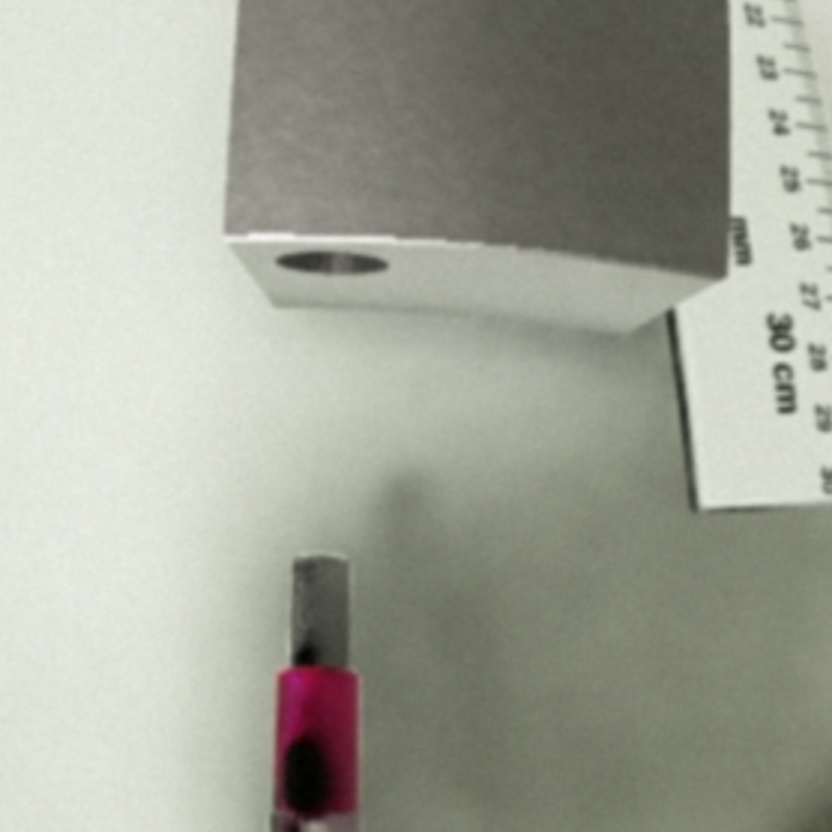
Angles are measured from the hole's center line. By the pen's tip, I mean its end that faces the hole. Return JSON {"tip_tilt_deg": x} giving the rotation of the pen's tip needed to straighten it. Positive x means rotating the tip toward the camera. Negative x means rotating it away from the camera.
{"tip_tilt_deg": 18}
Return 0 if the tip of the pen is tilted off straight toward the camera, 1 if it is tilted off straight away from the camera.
1
